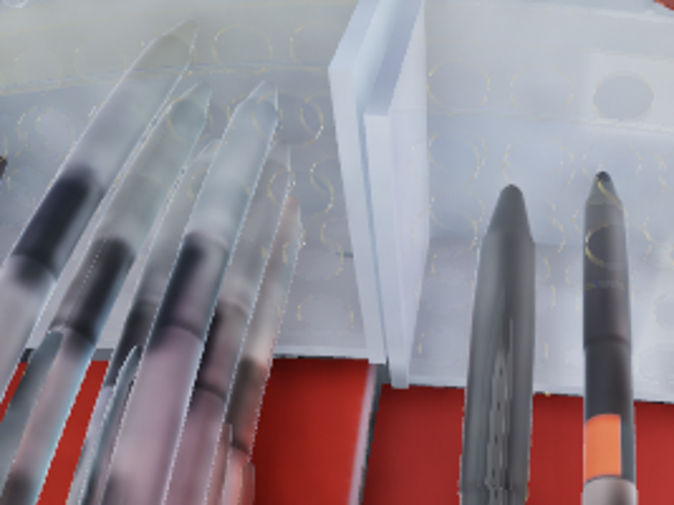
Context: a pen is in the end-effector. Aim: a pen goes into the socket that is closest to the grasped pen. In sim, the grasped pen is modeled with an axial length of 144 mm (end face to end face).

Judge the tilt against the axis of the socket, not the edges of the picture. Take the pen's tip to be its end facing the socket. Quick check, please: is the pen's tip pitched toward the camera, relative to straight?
Yes
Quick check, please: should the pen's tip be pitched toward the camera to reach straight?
No
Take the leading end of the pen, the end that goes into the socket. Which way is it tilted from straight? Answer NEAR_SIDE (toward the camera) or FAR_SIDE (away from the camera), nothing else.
NEAR_SIDE
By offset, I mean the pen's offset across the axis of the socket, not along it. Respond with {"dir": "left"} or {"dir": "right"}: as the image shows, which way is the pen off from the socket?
{"dir": "left"}
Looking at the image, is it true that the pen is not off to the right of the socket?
Yes
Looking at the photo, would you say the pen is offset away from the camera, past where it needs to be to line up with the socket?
Yes
